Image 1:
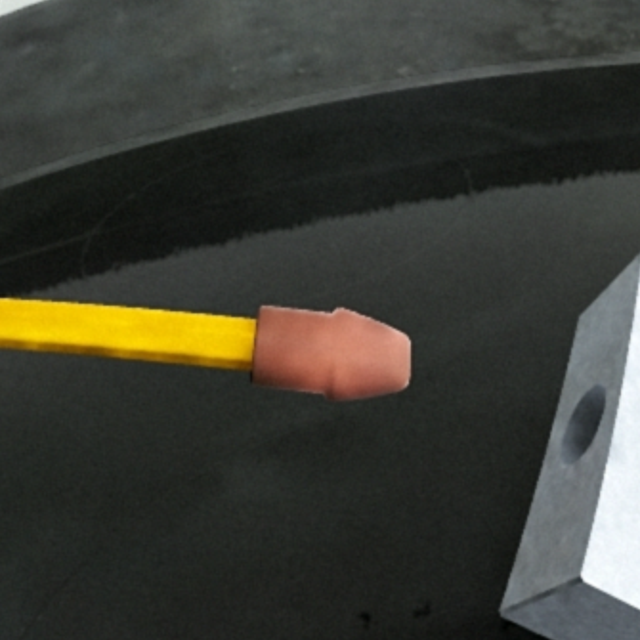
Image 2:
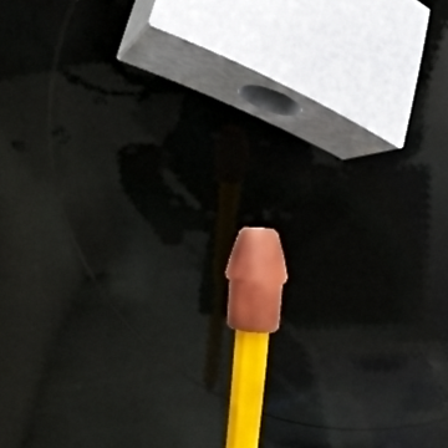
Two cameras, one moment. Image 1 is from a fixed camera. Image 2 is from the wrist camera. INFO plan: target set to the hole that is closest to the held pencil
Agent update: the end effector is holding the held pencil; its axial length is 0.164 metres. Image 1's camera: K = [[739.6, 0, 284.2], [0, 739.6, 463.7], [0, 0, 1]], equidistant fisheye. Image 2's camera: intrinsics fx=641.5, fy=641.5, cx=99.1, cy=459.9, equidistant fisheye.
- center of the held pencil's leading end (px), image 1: (408, 363)
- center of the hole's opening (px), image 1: (582, 424)
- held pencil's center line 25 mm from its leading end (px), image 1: (237, 343)
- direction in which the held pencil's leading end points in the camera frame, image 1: [0.99, 0.11, 0.02]
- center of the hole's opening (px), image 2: (270, 100)
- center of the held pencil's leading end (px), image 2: (259, 228)
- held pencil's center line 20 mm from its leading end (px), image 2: (253, 317)
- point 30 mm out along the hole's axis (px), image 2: (236, 222)
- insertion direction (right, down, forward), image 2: [0.28, -0.94, -0.21]
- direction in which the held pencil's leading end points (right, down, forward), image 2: [0.01, -0.91, -0.42]
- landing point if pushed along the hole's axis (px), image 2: (291, 110)
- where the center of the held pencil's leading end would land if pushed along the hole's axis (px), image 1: (577, 452)
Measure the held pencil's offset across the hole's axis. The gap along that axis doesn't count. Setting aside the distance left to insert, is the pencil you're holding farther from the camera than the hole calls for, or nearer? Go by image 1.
Nearer
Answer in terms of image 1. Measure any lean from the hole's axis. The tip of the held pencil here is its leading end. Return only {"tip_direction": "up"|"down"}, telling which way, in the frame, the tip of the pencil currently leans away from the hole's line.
{"tip_direction": "up"}
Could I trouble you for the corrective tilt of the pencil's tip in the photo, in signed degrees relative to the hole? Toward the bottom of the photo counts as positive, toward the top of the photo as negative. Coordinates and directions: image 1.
+19.3°
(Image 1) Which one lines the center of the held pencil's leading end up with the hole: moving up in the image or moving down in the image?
up
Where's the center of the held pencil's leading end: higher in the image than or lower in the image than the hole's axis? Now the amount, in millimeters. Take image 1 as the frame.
4.2 mm lower
